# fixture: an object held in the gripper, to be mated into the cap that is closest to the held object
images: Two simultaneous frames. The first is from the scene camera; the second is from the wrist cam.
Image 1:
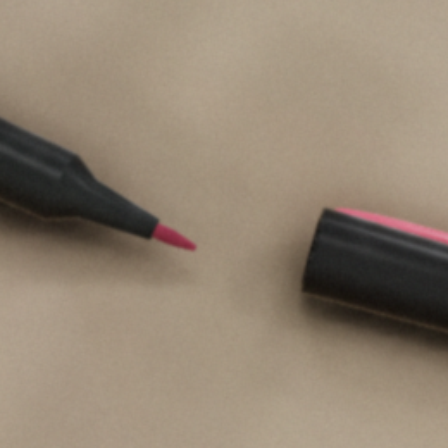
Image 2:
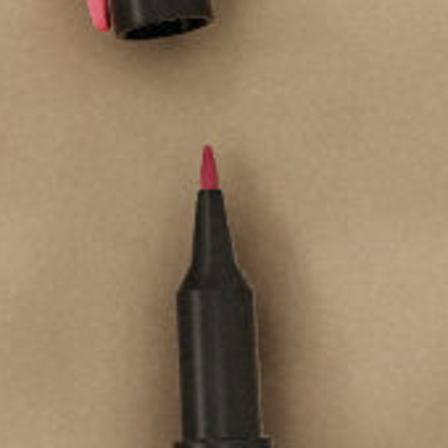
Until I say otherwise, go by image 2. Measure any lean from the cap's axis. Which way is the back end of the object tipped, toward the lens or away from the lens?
Toward the lens

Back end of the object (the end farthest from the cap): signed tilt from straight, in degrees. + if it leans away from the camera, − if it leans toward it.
-6°

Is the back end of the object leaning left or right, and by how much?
Left, 8°

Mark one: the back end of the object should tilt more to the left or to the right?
right

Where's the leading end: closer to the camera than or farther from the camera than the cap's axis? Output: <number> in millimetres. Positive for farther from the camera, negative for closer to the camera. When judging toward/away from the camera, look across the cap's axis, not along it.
3.2

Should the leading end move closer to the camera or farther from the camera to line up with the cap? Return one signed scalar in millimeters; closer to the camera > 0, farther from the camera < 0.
3.2
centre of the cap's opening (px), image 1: (311, 249)
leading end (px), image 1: (196, 248)
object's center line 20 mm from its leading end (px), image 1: (25, 170)
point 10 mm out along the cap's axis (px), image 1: (226, 225)
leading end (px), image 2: (207, 144)
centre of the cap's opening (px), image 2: (165, 28)
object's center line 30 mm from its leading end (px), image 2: (221, 428)
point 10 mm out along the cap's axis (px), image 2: (182, 121)
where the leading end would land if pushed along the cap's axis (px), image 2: (186, 30)
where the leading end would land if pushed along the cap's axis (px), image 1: (303, 278)
